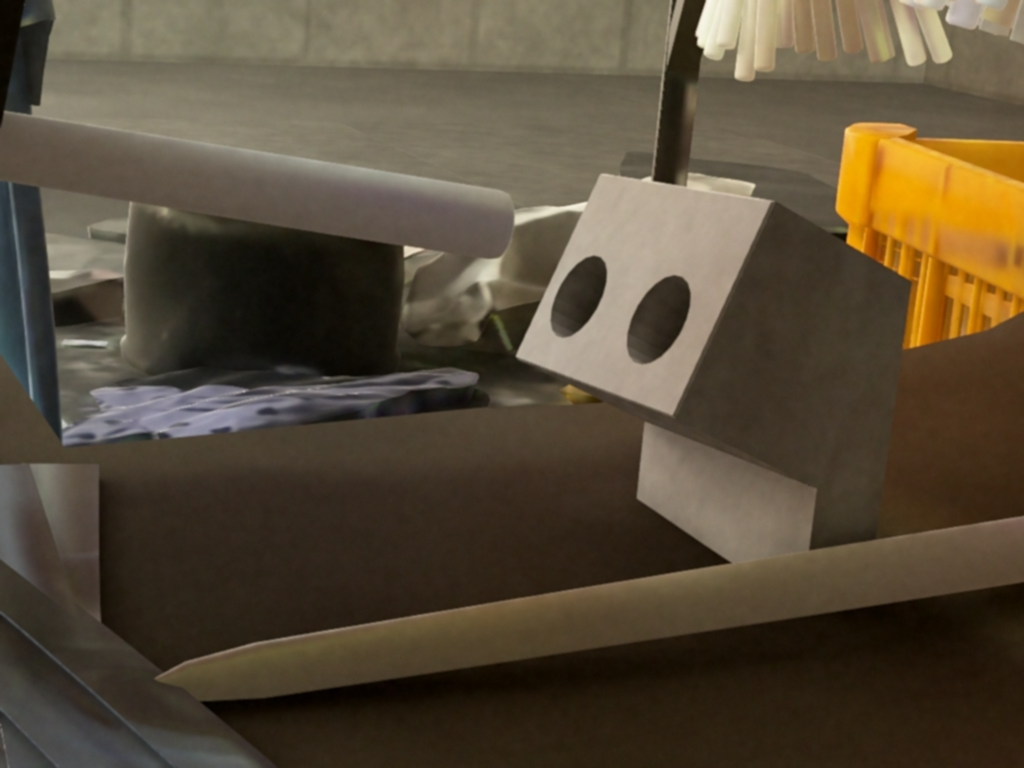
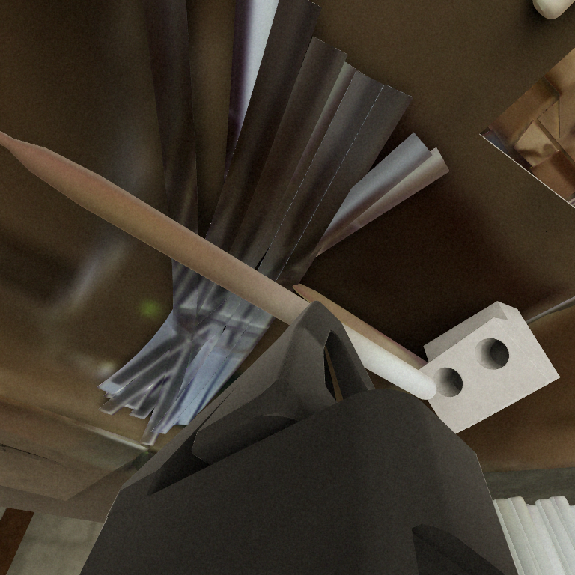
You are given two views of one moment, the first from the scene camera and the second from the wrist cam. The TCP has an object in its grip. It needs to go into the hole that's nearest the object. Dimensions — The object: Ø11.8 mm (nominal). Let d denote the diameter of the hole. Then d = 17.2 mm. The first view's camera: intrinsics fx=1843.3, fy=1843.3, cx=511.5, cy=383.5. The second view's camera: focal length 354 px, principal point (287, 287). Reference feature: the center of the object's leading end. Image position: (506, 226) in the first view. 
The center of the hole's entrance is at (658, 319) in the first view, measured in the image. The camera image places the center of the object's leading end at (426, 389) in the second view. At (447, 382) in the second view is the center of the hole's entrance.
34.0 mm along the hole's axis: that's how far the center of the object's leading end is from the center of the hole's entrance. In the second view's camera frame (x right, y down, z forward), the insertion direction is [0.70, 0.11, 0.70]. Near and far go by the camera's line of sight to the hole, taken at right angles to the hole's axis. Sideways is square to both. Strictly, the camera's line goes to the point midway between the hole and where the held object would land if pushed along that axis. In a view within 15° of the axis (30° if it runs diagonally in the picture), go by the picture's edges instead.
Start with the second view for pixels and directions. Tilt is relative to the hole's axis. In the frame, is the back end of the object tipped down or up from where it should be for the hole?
up

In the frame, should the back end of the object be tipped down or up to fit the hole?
down

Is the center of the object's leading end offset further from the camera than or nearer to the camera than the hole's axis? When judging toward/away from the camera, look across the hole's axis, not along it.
Nearer

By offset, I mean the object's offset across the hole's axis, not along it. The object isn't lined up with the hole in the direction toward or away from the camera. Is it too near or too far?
Too near

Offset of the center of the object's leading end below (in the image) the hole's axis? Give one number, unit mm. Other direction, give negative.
+1.6

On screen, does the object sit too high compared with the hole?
No
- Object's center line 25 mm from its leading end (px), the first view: (363, 203)
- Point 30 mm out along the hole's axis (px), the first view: (523, 248)
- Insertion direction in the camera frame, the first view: [0.80, 0.38, 0.47]
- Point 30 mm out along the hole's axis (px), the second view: (426, 386)
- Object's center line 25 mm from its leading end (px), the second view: (403, 375)
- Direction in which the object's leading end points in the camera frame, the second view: [0.68, 0.43, 0.59]
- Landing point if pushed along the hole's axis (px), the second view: (451, 384)
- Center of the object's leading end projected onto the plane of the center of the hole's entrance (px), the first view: (659, 308)
